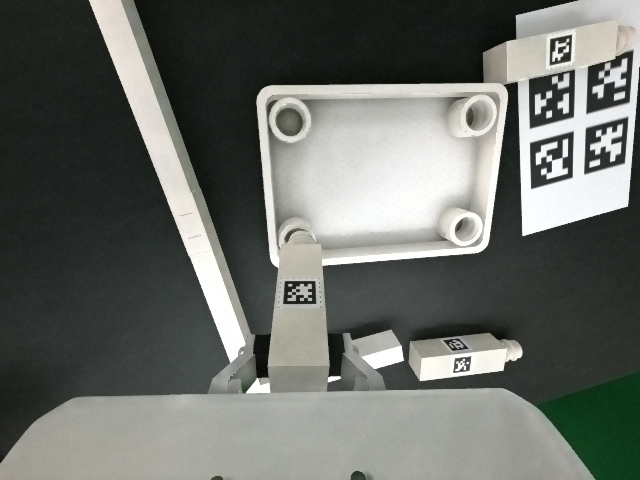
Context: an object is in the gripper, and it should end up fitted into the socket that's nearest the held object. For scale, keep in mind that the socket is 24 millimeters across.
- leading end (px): (301, 239)
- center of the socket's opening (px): (297, 241)
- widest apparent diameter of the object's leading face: 24 px
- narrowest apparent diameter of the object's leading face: 19 px
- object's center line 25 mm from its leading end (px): (301, 258)
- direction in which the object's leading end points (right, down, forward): [-0.04, -0.58, 0.81]
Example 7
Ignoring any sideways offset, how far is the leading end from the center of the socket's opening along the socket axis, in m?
Unclear from this far: probably 0.005 to 0.032 m. A closer look would help.
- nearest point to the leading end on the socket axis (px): (298, 244)
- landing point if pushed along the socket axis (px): (300, 237)
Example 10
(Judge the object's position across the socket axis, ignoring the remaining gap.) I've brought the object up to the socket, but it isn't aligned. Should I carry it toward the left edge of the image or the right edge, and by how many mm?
The left edge, 3 mm
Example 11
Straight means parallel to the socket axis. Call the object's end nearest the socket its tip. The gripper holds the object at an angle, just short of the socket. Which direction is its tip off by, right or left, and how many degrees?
Right, 9 degrees
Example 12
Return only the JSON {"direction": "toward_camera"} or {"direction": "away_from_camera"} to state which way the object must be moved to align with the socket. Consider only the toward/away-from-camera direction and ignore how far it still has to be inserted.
{"direction": "away_from_camera"}
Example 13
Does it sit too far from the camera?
No.
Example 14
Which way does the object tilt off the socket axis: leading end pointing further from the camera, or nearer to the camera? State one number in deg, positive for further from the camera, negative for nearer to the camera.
-18
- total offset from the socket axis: 0.005 m
